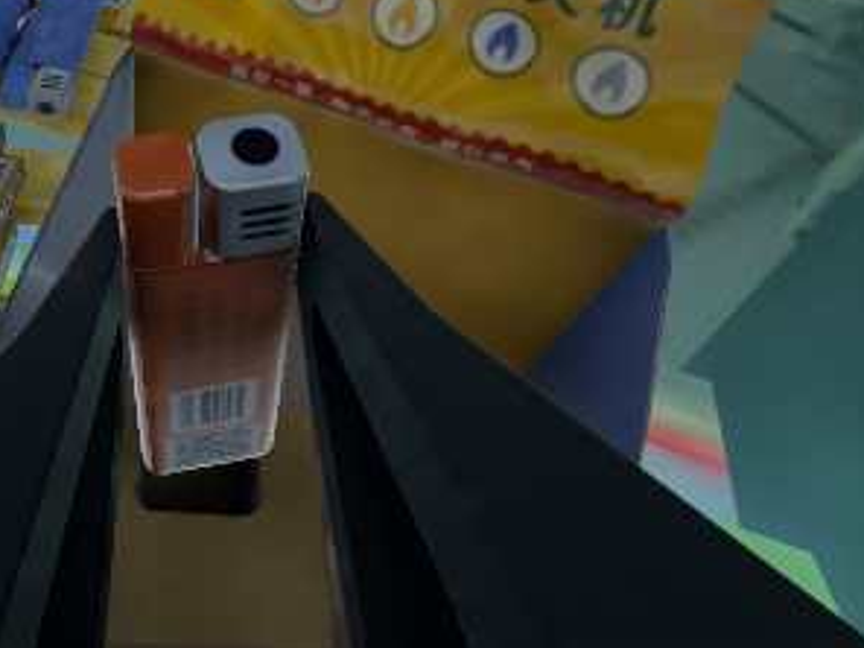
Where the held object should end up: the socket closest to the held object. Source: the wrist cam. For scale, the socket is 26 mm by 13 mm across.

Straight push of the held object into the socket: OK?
No. Tilt the held object's tail end 4° right, pivoting on its leading end. Twist it 11° clockwise, as seen from its tail end. Then guide it straight in.
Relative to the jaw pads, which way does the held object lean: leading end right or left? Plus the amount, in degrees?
0°
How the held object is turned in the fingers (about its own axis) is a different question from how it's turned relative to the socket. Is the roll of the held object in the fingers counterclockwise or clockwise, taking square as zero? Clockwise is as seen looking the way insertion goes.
Counterclockwise
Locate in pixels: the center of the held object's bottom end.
[206, 431]
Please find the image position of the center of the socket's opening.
[198, 476]
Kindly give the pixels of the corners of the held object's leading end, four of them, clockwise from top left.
[137, 410], [261, 387], [277, 453], [145, 479]
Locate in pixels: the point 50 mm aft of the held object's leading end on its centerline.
[207, 289]
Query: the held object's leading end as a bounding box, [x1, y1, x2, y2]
[137, 387, 277, 479]
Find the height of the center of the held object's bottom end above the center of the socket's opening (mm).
21 mm
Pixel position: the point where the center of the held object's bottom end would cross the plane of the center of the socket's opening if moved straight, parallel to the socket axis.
[199, 475]
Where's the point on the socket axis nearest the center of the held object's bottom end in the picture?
[205, 432]
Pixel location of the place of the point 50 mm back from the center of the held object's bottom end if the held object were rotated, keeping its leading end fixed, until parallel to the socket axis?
[228, 291]
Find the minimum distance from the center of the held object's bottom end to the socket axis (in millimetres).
0 mm
